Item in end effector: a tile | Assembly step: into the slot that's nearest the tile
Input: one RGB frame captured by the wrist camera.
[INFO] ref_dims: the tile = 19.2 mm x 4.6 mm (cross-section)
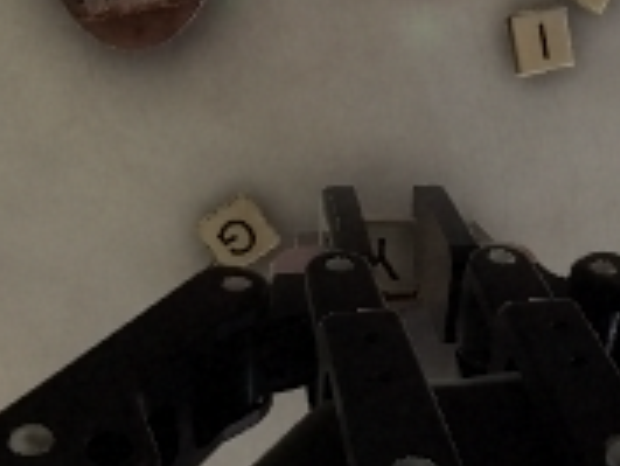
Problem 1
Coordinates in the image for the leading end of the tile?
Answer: (376, 289)
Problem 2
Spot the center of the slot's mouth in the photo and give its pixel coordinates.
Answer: (379, 296)
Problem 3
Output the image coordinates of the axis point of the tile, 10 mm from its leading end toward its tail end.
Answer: (378, 252)
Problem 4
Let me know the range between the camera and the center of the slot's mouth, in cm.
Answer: 18.3 cm
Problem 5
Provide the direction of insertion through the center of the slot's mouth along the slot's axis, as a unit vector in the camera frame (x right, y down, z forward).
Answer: [0.05, 0.98, 0.18]
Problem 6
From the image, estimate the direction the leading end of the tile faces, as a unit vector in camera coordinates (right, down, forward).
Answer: [0.00, 0.95, 0.30]
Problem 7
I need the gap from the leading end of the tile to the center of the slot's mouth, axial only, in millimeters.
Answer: 2
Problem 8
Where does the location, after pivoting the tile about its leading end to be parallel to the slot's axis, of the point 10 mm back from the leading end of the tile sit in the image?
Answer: (376, 250)
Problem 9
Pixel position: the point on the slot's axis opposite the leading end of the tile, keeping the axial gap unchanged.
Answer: (379, 290)
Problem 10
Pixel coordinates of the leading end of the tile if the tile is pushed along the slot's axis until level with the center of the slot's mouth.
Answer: (376, 295)
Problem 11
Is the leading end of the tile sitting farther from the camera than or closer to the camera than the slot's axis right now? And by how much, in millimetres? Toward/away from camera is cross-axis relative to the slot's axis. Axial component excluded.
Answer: Hard to tell from this view: somewhere between 5 mm closer and 5 mm farther. A closer look or another angle would help.
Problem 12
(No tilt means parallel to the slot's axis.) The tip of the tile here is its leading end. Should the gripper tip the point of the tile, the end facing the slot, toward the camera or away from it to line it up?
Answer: Toward the camera
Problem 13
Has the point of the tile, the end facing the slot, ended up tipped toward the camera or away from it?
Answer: Away from it
